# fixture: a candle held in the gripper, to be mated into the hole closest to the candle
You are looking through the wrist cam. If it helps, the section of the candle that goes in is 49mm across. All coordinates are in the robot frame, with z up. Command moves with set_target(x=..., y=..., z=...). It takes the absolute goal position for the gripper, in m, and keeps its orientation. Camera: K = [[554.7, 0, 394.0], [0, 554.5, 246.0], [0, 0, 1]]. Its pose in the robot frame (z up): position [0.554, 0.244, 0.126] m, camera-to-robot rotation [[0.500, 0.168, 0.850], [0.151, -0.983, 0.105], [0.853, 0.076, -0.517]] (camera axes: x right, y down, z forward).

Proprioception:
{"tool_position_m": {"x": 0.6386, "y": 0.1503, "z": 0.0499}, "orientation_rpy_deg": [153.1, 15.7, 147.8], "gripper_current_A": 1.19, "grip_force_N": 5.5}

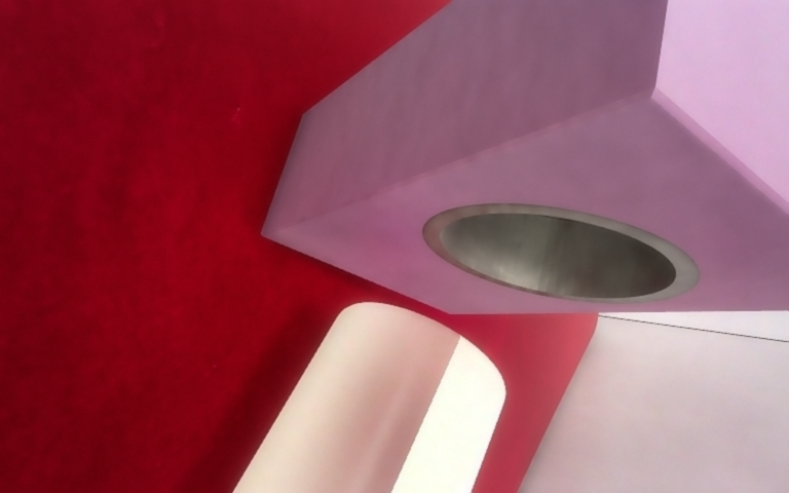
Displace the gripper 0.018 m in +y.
set_target(x=0.6386, y=0.1683, z=0.0499)

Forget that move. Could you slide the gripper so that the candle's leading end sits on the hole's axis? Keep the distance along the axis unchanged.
set_target(x=0.6243, y=0.1535, z=0.0835)
